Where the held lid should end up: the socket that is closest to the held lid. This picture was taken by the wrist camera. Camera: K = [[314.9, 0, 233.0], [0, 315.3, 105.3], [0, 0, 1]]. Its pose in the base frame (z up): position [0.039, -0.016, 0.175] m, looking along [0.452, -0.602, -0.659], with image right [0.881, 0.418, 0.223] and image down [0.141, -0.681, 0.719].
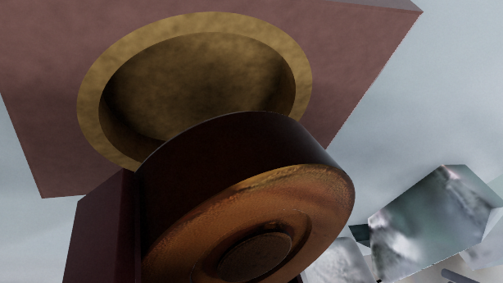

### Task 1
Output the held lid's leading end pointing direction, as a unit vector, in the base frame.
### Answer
[-0.10, -0.22, -0.97]
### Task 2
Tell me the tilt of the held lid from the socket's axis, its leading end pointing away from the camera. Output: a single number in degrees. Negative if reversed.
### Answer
8
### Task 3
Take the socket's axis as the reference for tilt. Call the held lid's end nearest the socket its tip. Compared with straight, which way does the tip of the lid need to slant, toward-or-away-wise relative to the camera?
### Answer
Toward the camera
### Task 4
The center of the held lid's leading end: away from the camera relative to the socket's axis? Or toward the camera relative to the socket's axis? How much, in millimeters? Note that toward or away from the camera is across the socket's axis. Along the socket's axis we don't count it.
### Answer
away, 7.9 mm
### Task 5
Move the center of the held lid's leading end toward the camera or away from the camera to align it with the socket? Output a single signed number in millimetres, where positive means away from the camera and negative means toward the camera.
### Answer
-7.9
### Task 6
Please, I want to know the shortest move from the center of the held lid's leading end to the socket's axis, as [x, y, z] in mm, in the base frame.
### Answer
[-4.8, 6.4, 0.0]
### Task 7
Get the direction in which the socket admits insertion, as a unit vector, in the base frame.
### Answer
[0.00, 0.00, -1.00]
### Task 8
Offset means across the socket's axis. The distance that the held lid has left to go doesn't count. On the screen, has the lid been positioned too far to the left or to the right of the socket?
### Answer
It has been positioned too far to the right.
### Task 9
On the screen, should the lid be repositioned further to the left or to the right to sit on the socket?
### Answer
It should be repositioned further to the left.
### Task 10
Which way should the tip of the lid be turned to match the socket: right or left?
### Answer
Right
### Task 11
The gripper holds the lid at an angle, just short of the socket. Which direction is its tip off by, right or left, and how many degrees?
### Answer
Left, 11 degrees
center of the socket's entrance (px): x=203, y=114
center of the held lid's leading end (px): x=222, y=189
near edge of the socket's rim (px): x=185, y=34
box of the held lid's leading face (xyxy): [117, 108, 306, 252]
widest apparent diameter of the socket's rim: 199 px
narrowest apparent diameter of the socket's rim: 133 px
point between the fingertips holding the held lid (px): x=202, y=219
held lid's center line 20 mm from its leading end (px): x=243, y=233
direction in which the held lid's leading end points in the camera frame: [-0.40, -0.56, 0.73]
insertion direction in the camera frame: [-0.22, -0.72, 0.66]
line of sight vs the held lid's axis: 55°
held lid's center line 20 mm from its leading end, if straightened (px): x=233, y=240
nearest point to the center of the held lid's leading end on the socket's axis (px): x=217, y=180
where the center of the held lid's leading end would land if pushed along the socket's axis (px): x=207, y=125
